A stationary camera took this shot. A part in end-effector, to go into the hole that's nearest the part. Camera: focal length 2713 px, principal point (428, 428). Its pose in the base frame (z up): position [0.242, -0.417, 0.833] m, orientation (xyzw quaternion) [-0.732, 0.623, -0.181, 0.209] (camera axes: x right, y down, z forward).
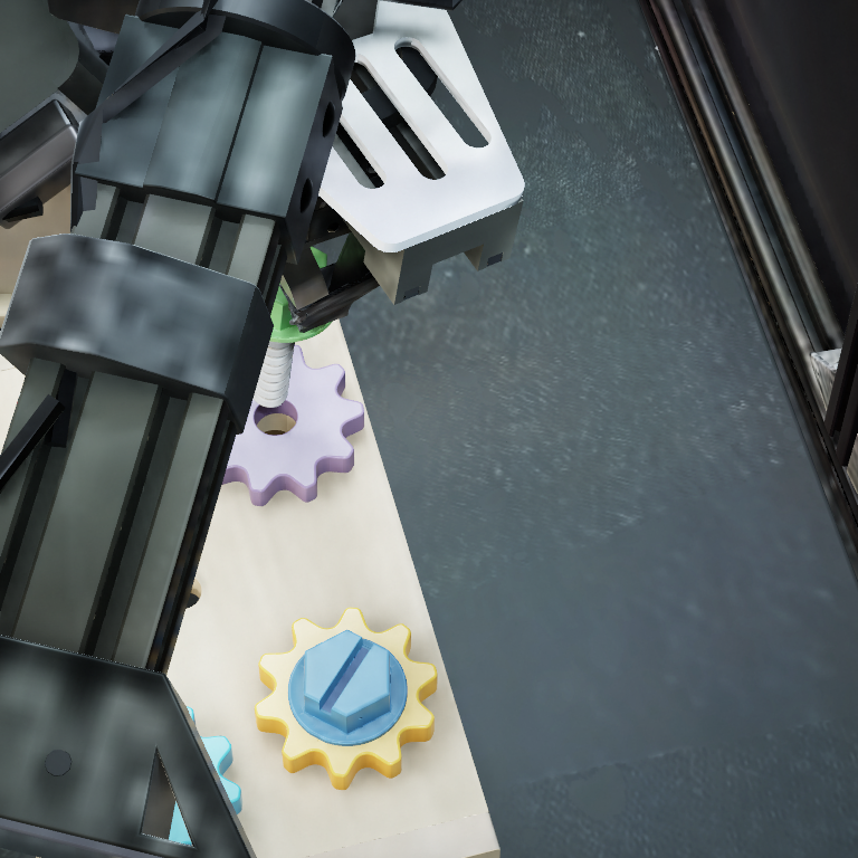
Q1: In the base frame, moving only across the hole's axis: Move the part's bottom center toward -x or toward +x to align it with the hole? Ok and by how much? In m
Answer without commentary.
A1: -x, 0.0031 m
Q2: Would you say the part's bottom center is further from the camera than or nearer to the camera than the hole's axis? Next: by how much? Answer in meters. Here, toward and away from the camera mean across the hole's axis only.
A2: Further, 0.0037 m
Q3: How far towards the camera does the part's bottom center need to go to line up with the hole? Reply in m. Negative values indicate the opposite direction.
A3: 0.0037
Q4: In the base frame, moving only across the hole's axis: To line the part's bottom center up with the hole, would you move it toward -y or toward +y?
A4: -y
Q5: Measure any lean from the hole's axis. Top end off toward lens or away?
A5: away
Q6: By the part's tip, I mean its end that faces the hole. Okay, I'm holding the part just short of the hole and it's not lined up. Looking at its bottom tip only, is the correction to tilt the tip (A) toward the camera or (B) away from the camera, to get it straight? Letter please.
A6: B
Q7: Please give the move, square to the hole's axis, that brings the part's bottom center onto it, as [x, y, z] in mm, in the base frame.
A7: [-3.1, -2.7, 0.0]
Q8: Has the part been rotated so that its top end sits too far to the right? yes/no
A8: yes
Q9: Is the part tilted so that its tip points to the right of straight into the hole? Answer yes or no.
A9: no
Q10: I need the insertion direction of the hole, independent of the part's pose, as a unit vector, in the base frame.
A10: [0.00, 0.00, -1.00]
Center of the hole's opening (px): (275, 416)
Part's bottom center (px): (267, 394)
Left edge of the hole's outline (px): (253, 418)
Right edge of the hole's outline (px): (297, 414)
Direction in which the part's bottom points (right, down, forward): [-0.12, 0.60, 0.79]
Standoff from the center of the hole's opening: 0.0072 m
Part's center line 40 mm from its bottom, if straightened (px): (261, 319)
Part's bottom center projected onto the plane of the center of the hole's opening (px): (268, 406)
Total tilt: 9°
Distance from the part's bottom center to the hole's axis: 0.0041 m
